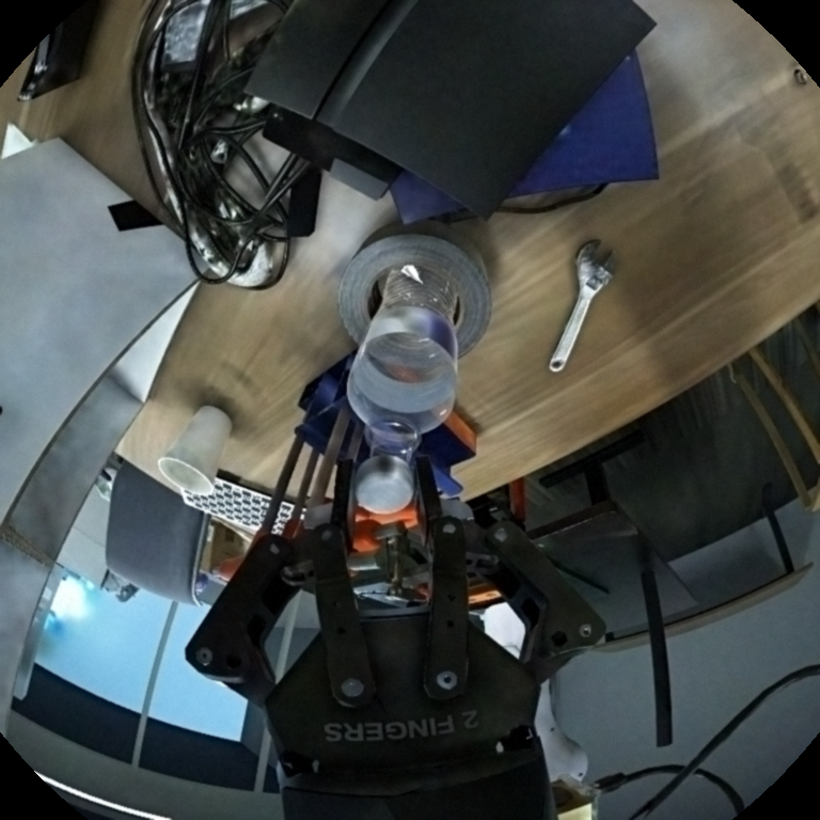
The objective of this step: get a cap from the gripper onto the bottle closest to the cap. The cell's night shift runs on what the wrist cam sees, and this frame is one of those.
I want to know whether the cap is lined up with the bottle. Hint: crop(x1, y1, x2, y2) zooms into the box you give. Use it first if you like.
crop(320, 410, 450, 540)
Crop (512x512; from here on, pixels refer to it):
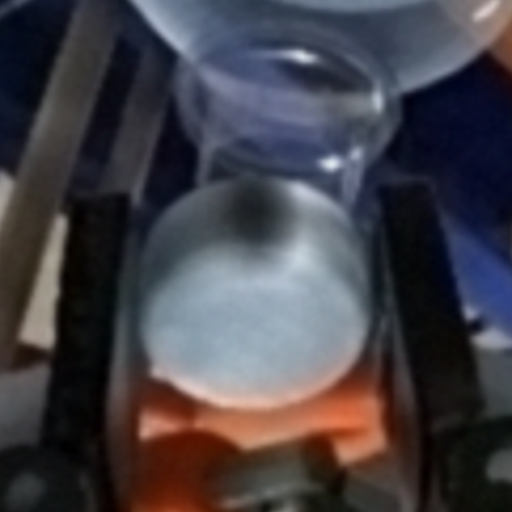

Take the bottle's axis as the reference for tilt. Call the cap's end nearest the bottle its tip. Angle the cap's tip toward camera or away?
toward

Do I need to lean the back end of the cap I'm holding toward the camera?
No.

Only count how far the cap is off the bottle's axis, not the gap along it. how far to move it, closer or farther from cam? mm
farther, 3.3 mm

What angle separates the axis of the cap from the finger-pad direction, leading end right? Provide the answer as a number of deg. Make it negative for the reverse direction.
1

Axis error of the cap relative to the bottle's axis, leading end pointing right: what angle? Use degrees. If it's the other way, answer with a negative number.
-8
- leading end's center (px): (253, 265)
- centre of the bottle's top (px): (277, 180)
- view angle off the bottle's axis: 53°
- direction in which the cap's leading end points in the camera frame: [-0.09, -0.51, 0.86]
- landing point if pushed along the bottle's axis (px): (271, 163)
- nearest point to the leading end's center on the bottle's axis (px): (261, 281)
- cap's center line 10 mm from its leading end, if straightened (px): (241, 336)
